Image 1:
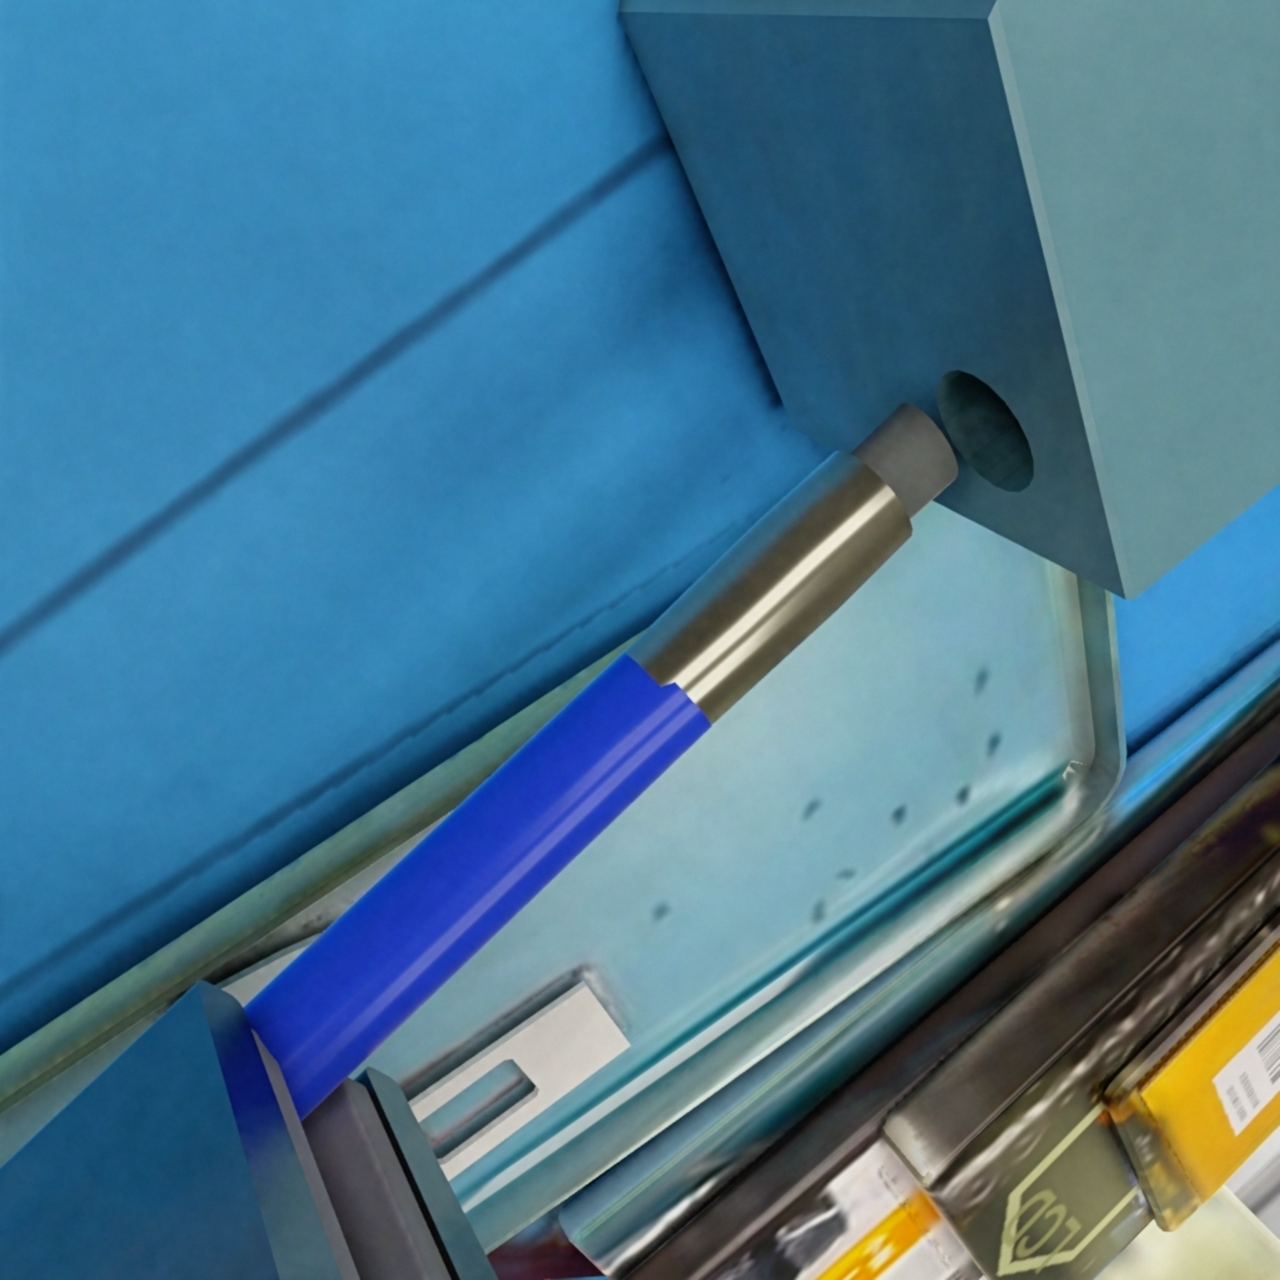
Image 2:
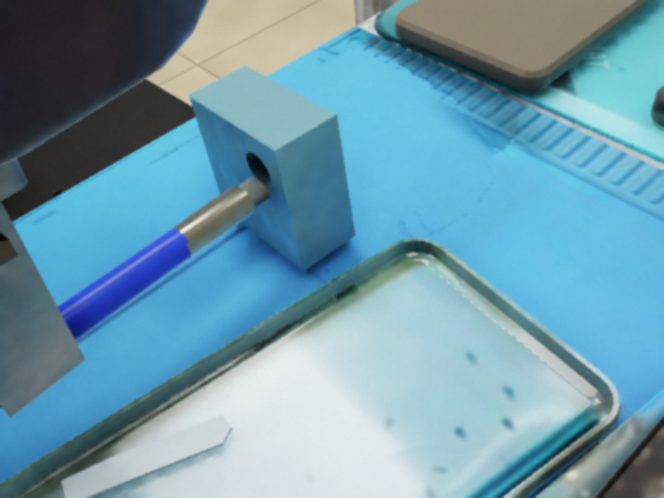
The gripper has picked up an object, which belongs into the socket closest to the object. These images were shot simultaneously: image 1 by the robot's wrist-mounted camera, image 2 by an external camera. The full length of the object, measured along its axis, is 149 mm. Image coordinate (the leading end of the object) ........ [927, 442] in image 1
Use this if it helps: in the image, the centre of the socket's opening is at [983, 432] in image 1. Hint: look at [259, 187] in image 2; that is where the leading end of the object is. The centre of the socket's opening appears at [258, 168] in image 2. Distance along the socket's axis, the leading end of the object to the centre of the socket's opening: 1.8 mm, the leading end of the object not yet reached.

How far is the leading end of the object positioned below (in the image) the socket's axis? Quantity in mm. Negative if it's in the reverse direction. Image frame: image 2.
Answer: 4.5
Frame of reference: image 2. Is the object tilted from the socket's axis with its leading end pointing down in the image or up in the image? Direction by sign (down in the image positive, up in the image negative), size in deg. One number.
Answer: -3
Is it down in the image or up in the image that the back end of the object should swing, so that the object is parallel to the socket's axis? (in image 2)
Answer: Up
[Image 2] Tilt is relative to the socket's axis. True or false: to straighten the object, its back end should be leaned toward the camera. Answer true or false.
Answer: false
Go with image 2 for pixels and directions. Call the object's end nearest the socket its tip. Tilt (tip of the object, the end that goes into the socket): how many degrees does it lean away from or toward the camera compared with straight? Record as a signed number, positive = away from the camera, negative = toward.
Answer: 6°
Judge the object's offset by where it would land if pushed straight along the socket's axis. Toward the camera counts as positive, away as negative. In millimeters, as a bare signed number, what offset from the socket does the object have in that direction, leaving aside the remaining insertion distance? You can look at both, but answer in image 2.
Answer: -2.0
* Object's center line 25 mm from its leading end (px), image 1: [691, 666]
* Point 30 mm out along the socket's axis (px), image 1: [658, 679]
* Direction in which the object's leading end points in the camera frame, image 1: [0.73, -0.68, 0.08]
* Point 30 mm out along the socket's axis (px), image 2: [163, 225]
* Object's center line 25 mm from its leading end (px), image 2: [188, 238]
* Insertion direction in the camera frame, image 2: [0.76, -0.52, 0.40]
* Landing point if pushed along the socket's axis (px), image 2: [264, 184]
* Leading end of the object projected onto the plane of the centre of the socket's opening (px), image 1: [946, 428]
